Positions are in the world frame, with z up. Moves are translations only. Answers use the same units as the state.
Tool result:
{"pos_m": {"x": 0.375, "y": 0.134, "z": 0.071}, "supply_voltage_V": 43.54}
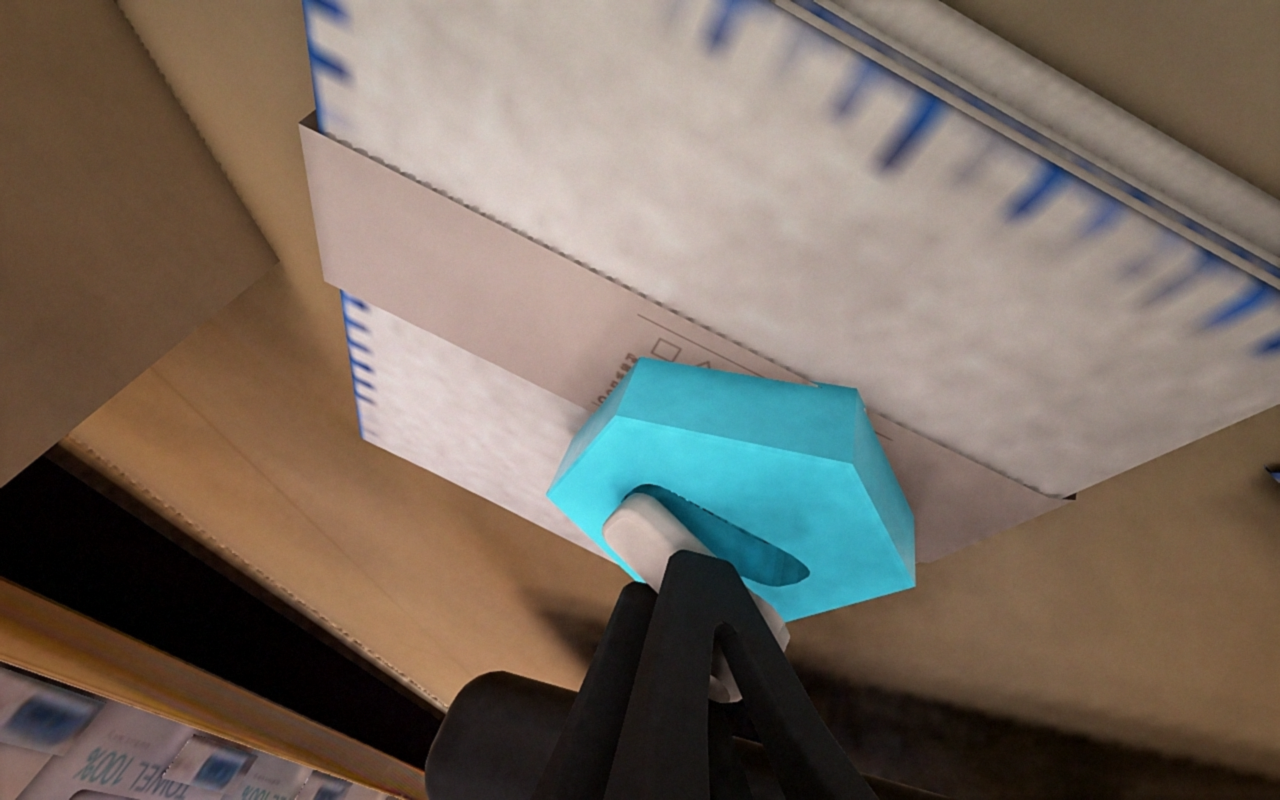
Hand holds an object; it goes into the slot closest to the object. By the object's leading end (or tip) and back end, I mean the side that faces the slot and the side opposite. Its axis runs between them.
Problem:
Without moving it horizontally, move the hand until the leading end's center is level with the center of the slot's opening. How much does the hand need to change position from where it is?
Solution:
{"x": 0.000, "y": 0.000, "z": -0.009}
